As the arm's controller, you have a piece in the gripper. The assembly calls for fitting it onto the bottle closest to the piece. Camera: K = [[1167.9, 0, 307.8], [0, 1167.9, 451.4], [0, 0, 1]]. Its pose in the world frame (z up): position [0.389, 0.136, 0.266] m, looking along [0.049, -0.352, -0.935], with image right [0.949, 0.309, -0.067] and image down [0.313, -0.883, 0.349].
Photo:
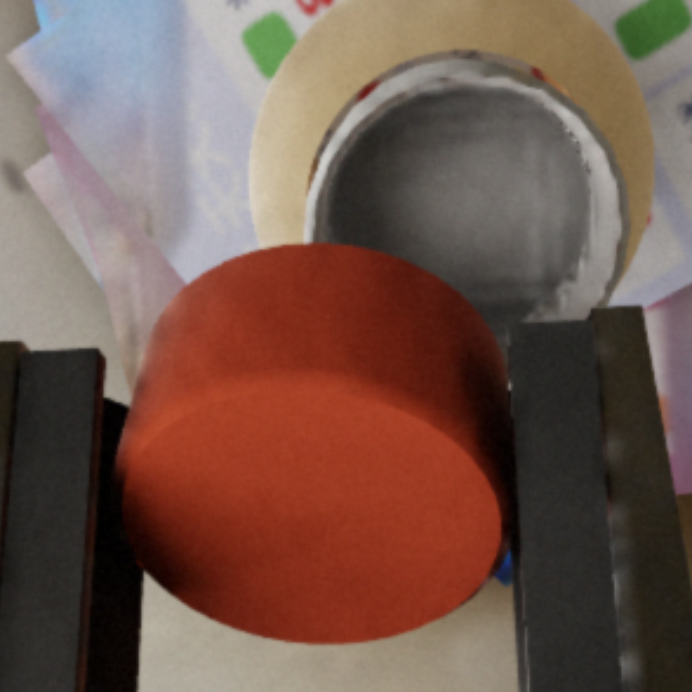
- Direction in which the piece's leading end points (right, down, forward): [0.08, -0.70, 0.71]
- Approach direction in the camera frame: [0.07, -0.35, 0.93]
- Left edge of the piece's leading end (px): (144, 389)
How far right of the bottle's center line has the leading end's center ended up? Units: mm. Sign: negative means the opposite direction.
-15.2
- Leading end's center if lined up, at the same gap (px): (470, 249)
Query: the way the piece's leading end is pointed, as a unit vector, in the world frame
[-0.11, 0.39, -0.91]
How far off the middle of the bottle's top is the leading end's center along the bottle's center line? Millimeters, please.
Unclear when looking along the axis: probably 0 to 15 mm. A side view would help.
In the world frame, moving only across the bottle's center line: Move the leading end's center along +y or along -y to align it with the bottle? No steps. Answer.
+y
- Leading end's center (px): (323, 395)
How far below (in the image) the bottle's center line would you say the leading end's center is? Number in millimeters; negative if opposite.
16.3
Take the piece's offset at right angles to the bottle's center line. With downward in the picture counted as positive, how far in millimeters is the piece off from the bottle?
+16.3 mm
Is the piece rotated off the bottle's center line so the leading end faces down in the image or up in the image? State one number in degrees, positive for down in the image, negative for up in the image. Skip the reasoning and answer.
-24
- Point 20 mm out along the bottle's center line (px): (477, 272)
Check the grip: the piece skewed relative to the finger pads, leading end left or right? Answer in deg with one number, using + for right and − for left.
1
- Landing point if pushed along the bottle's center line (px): (327, 373)
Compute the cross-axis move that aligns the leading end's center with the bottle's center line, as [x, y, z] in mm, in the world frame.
[9.4, 20.2, 0.0]
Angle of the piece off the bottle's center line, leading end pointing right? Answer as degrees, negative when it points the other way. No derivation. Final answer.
1
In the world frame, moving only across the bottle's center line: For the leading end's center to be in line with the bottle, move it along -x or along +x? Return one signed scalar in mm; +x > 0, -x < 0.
9.4
